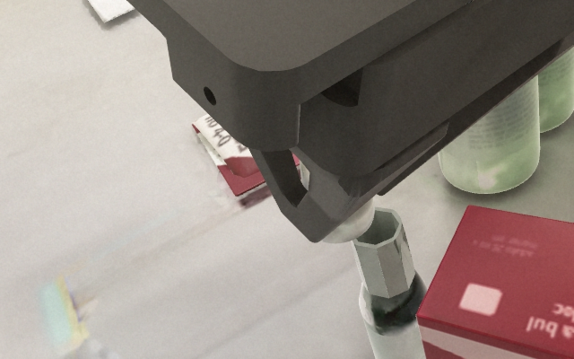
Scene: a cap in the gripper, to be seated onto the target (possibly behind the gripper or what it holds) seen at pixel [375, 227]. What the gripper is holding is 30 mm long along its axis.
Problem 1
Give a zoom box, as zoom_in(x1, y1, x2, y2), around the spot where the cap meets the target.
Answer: zoom_in(270, 150, 440, 320)
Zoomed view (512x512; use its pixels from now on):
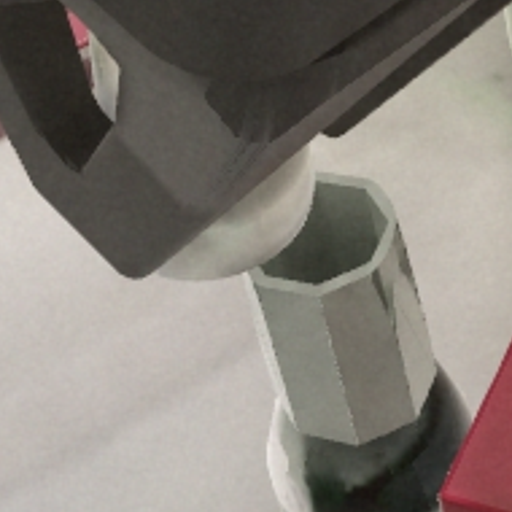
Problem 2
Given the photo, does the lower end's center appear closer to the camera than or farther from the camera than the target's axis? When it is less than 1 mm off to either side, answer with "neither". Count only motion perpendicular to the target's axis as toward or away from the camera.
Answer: Closer
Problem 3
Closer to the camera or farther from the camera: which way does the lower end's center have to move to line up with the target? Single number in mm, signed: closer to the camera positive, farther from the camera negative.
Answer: -6.2
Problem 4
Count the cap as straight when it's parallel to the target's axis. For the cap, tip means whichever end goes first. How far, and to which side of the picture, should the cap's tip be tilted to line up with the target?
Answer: 7° to the right
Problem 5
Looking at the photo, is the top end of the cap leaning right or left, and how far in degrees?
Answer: Right, 7°
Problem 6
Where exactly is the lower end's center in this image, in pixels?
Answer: [207, 198]
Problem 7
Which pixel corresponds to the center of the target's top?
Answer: [315, 231]
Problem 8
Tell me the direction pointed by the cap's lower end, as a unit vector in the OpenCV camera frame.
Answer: [0.14, 0.76, 0.64]
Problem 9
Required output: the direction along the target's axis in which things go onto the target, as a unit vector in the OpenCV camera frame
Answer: [0.26, 0.74, 0.62]
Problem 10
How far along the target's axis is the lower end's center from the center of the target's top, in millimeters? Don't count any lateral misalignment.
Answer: 14.1 mm
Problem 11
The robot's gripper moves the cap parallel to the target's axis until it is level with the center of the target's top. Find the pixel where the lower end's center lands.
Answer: [238, 299]
